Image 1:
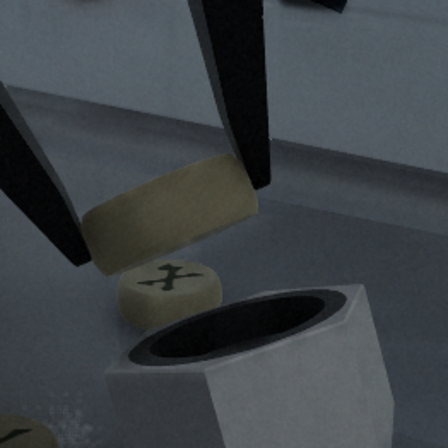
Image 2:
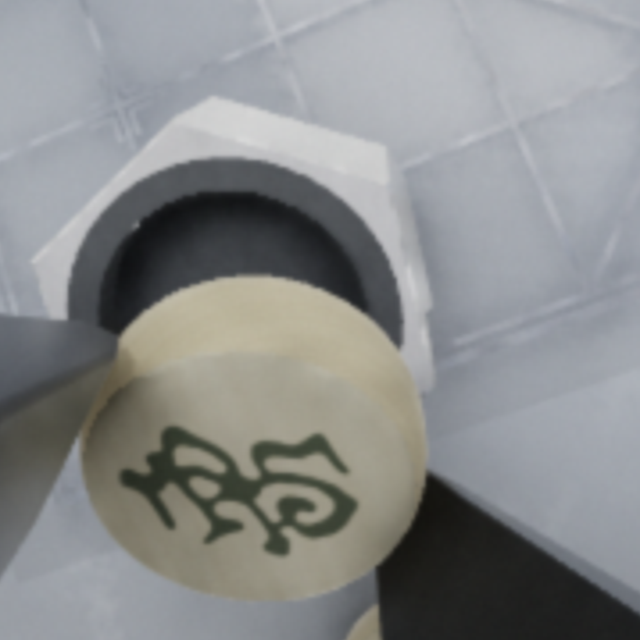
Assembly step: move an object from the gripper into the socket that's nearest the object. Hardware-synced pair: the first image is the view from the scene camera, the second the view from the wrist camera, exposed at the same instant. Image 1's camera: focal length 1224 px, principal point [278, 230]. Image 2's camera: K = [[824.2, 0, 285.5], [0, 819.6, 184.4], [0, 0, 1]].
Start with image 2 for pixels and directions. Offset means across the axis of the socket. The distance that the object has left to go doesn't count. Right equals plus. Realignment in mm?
-6.8 mm

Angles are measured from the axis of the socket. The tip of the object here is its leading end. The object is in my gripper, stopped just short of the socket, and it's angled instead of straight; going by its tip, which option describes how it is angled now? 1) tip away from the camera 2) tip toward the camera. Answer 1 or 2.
2

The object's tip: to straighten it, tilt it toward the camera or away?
Away, by 11°.

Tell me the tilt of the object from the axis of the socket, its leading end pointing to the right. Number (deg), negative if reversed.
-6
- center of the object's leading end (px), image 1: [182, 245]
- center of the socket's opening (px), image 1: [237, 325]
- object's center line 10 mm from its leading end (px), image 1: [163, 200]
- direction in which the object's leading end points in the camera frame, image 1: [0.40, 0.92, -0.02]
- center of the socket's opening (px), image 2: [231, 323]
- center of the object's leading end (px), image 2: [260, 400]
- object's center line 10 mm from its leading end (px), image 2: [251, 463]
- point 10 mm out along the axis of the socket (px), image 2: [218, 353]
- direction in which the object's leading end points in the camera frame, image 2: [0.07, -0.42, 0.90]
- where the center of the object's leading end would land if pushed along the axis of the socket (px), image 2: [279, 334]
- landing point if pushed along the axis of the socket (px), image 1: [208, 336]
